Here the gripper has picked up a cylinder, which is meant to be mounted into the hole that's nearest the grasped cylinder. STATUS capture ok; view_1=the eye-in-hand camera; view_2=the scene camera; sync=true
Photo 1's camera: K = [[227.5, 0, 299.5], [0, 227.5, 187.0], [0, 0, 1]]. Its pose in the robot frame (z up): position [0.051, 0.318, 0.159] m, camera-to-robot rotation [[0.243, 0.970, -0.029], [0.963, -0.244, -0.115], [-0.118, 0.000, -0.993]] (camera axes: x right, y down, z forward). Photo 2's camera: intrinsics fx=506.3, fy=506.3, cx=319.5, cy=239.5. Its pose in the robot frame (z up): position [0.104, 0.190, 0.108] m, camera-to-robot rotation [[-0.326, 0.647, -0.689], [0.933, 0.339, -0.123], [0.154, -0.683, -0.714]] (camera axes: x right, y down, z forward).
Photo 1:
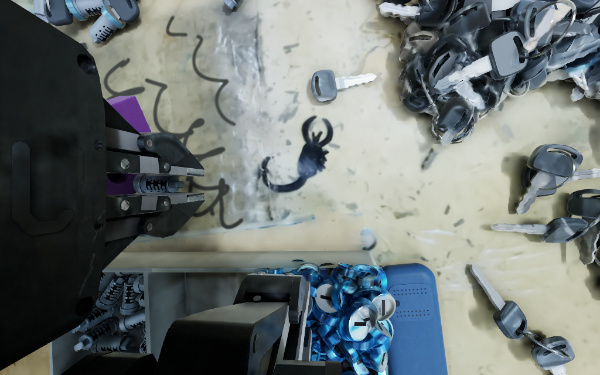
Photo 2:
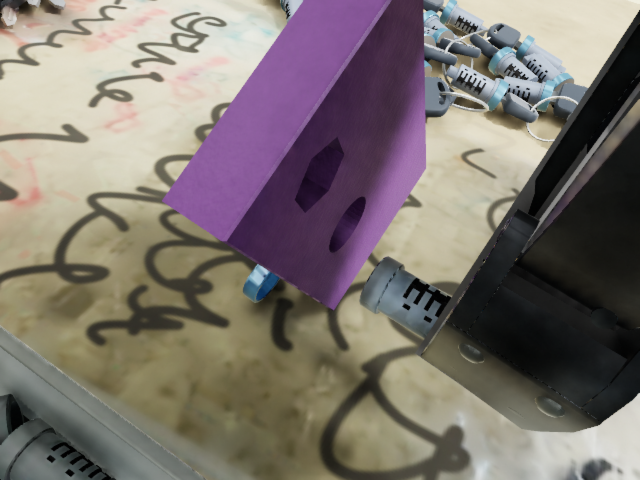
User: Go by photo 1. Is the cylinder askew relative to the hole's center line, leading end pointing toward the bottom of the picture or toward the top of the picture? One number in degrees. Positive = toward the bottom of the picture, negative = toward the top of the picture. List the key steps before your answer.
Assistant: Leading end at (141, 183)
30 mm back along its center line: (179, 184)
If it were straight, that would be at (180, 184)
The difference has a component of 0.3 px toward the top of the picture
At about 1.43 px/mm, that's 0.3 / 1.43 = 0.2 mm
Its rear end leans asin(0.2 / 30) = 0° that way
So: 0

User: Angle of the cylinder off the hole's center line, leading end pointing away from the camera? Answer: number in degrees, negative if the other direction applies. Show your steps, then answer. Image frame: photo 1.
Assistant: If it were straight, the cylinder would be seen about 48° from end-on
It's seen about 46° from end-on
Its rear end leans 48 - 46 = 2° nearer to the camera, so its leading end points further from the camera
So: 2

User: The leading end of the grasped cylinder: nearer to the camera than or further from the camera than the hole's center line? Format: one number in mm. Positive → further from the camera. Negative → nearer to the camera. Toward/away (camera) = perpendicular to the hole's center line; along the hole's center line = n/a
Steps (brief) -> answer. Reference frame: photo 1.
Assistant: Photo 1: leading end at (141, 183), hole at (118, 171)
Photo 2: leading end at (373, 280), hole at (347, 225)
Let g be the gap along the axis, d the offset away from photo 1's camera, and s the offset downward in photo 1
s ≈ 8.1 mm
In photo 1 it looks 12.8 mm out along the axis: 0.7 g + 0.71 d - 0.02 s = 12.8
In photo 2 it looks 13.0 mm out along the axis: 0.96 g + 0.2 d - 0.19 s = 13.0
Solving: g = 14.3 mm, d = 4.2 mm
So: 4.2

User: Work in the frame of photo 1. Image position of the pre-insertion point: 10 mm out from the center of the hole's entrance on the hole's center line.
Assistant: (131, 171)

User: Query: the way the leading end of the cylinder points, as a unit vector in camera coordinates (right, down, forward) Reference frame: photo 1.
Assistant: [-0.99, -0.02, 0.16]

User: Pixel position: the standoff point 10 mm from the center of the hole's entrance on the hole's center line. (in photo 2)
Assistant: (379, 243)

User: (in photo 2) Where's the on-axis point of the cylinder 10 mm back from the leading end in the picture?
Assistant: (407, 300)

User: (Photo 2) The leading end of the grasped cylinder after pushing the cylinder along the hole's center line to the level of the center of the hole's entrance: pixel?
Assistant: (328, 251)

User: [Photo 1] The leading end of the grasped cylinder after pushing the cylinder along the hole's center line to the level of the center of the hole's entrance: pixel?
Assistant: (123, 183)
